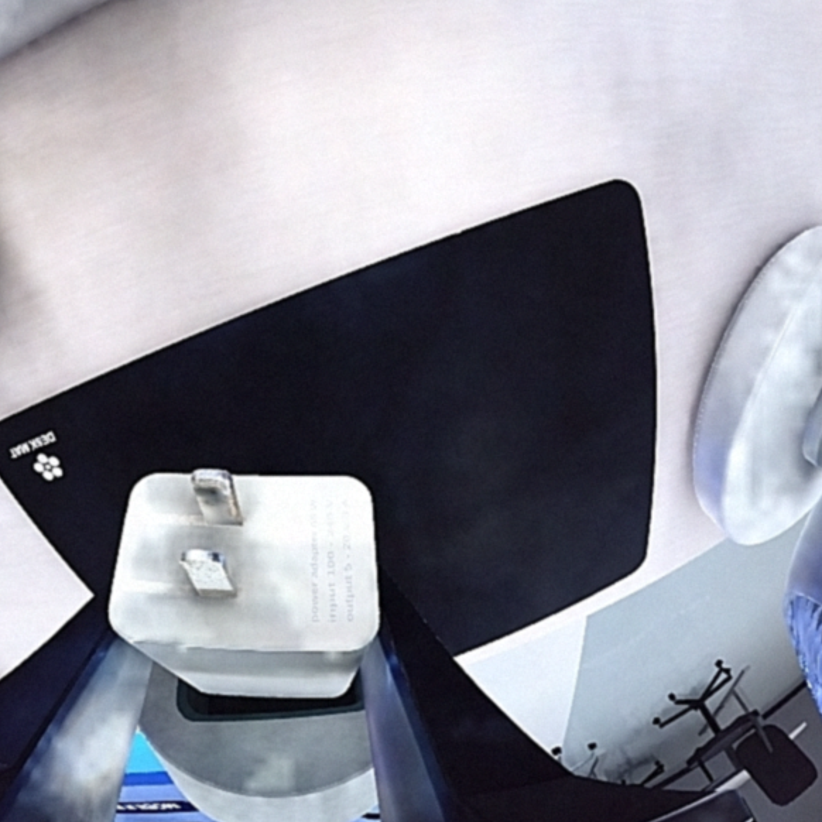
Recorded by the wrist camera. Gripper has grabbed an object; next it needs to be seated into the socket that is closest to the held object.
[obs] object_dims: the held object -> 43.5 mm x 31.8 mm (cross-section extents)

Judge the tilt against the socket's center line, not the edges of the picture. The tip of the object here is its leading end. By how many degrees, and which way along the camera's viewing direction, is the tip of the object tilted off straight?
23° away from the camera
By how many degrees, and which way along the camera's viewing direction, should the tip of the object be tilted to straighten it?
23° toward the camera
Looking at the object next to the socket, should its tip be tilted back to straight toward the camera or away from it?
Its tip should be tilted back toward the camera.
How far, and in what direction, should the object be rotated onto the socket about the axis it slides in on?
6 degrees counterclockwise
